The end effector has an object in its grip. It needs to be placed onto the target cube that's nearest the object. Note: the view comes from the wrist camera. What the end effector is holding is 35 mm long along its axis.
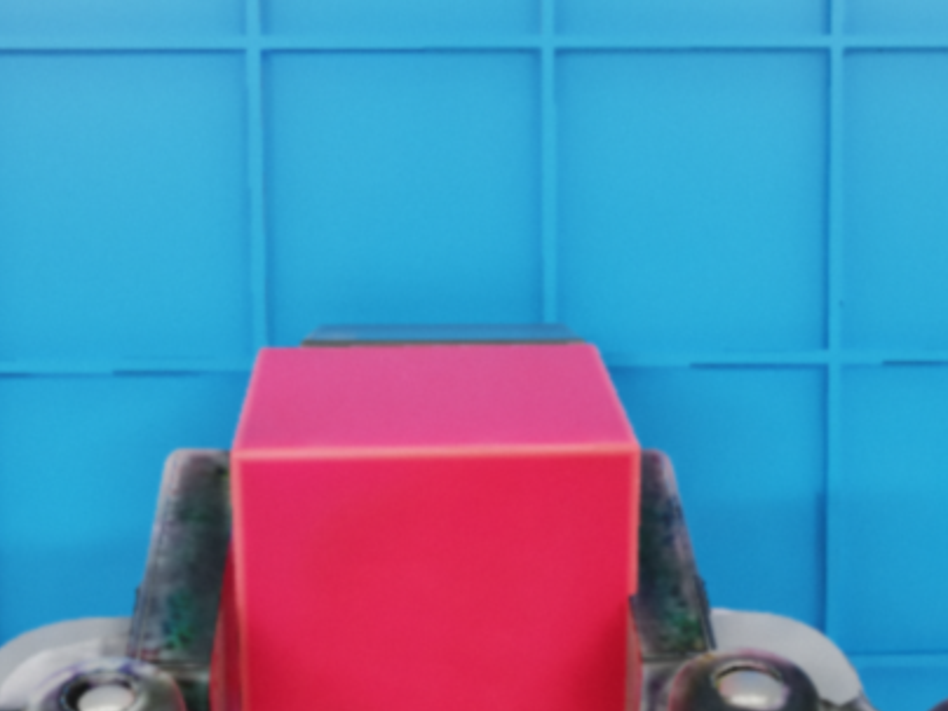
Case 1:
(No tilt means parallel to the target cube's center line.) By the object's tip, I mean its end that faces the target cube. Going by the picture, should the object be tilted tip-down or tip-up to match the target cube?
tip-down
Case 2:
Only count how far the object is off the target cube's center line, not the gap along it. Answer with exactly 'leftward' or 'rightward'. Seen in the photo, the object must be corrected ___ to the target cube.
rightward
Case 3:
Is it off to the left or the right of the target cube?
left
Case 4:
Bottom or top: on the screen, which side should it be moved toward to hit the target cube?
bottom
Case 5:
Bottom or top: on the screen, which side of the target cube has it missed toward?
top
